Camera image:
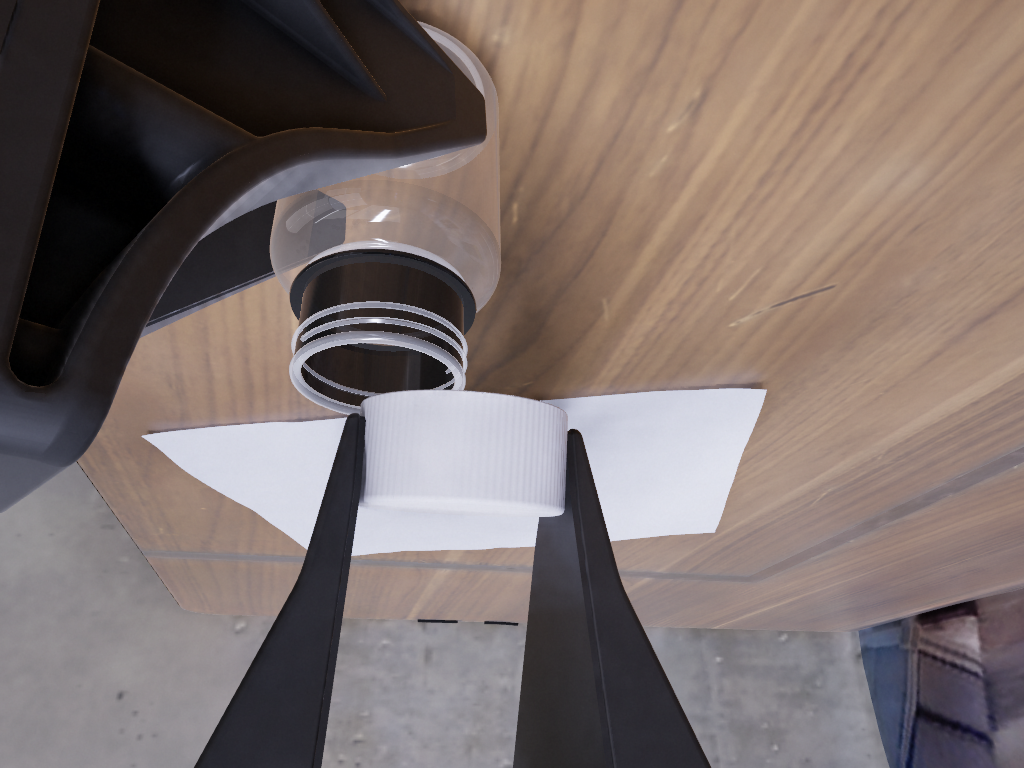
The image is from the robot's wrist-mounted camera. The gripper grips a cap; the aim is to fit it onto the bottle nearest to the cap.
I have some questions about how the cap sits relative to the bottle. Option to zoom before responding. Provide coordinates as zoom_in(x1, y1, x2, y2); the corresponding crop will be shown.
zoom_in(120, 60, 750, 690)
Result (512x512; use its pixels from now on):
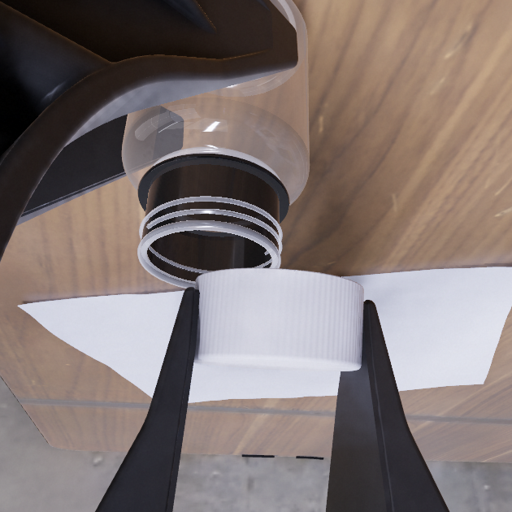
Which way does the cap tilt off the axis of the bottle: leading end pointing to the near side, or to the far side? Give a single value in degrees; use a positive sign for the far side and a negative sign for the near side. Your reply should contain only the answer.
-15.5
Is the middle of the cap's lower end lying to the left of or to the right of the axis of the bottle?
Right
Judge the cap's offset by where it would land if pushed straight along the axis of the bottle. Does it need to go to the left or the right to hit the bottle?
left
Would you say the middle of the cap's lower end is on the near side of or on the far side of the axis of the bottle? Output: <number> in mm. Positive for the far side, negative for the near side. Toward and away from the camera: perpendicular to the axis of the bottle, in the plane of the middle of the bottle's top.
-6.0
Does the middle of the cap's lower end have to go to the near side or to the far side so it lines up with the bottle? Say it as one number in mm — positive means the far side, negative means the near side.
6.0
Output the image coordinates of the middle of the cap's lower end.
(277, 282)
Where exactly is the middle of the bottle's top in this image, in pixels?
(210, 263)
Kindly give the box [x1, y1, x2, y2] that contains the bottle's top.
[136, 226, 281, 293]
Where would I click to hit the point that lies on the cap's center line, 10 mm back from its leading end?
(274, 327)
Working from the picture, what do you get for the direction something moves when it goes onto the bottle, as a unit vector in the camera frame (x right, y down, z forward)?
[-0.02, -0.88, 0.47]
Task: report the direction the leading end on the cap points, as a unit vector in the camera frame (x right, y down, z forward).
[0.05, -0.97, 0.23]
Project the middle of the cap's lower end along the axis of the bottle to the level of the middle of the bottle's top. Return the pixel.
(278, 254)
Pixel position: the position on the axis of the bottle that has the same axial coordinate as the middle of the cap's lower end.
(207, 291)
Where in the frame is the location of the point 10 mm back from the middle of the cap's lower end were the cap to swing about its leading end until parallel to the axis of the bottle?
(276, 324)
